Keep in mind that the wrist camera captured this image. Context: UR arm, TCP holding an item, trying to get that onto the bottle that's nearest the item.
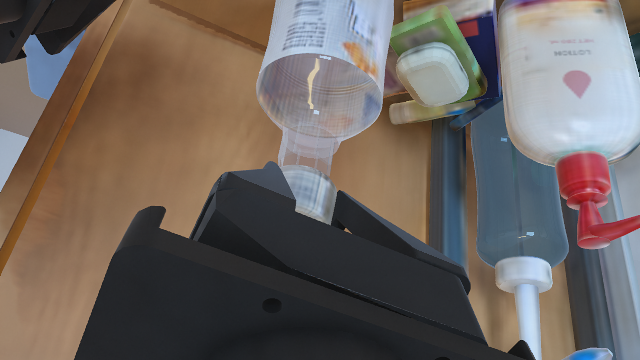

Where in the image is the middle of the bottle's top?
(304,167)
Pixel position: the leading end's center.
(302,184)
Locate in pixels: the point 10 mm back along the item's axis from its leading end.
(298,203)
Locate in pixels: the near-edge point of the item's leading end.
(306,164)
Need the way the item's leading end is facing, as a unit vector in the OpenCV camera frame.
[0.16, -0.80, 0.58]
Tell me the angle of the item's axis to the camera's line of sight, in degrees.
56
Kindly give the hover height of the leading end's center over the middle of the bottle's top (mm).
8.7
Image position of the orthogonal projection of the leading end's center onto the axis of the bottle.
(300,184)
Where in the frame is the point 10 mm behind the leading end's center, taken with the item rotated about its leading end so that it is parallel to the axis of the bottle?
(298,205)
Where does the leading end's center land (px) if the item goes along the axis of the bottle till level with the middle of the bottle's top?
(305,166)
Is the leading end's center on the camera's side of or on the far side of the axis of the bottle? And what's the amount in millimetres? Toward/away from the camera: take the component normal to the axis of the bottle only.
0.8 mm to the camera's side
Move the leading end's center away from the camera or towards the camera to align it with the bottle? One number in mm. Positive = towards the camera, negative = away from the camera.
-0.8
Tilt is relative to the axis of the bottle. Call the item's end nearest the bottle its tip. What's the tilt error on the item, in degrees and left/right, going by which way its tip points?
2° right
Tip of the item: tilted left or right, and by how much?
Right by 2°
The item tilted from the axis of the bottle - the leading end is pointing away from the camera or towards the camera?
Away
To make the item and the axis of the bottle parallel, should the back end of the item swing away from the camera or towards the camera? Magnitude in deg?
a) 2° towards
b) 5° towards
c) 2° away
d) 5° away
d
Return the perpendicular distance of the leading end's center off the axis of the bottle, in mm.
1.0
